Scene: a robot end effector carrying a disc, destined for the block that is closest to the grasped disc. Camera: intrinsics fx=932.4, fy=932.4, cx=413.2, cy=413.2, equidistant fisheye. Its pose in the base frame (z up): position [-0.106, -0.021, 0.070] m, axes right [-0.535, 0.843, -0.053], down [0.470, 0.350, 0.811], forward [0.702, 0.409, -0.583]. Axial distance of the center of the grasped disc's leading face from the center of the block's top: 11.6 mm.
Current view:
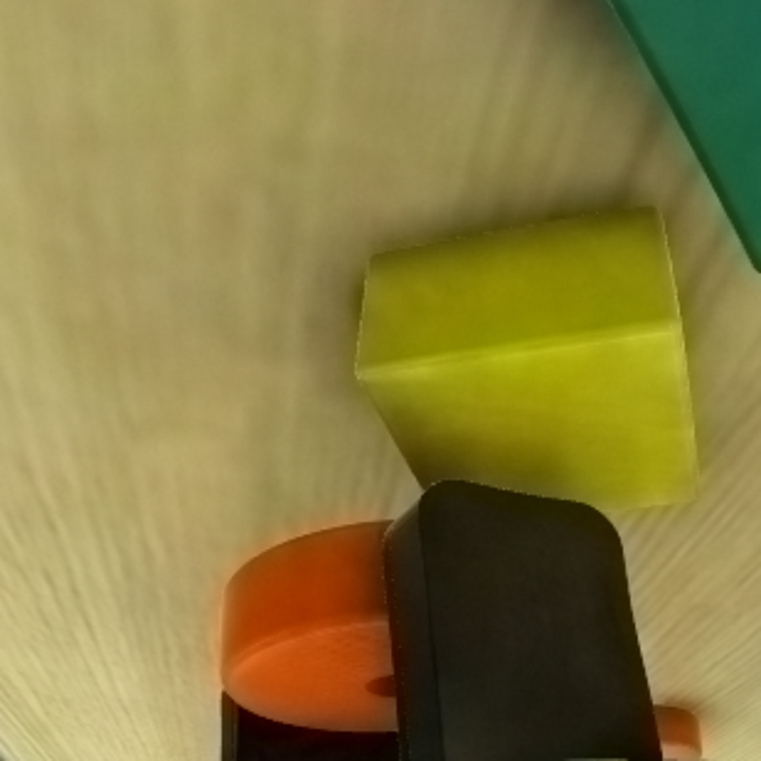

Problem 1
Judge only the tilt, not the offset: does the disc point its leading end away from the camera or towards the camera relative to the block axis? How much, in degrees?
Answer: Towards, 1°
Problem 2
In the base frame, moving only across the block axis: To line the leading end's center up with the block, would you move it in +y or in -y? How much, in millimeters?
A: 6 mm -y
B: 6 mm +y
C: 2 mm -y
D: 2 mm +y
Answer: B
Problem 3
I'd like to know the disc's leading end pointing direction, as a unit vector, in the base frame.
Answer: [0.06, -0.11, -0.99]
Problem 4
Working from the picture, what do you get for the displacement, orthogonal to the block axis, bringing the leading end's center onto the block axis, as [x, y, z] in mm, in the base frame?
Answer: [-18.8, 5.7, 0.0]
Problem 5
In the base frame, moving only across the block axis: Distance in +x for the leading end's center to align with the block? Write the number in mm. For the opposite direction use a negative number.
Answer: -19
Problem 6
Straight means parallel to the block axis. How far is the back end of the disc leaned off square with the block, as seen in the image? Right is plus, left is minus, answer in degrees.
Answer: 7°
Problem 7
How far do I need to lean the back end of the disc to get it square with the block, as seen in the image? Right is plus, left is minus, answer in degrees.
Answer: -7°
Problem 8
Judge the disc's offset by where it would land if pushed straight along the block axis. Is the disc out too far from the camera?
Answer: Yes
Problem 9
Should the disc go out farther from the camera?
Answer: No
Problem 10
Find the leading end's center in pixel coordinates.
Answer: [394, 596]
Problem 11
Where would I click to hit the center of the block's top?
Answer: [544, 445]
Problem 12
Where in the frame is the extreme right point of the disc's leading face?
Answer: [564, 580]
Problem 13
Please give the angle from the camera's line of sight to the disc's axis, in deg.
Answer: 66°
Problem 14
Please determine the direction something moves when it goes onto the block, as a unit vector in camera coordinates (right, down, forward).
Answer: [0.05, -0.81, 0.58]
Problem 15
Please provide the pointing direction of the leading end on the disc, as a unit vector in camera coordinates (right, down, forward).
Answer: [-0.07, -0.82, 0.57]
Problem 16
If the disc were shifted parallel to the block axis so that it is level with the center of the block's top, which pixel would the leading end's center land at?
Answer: [400, 503]
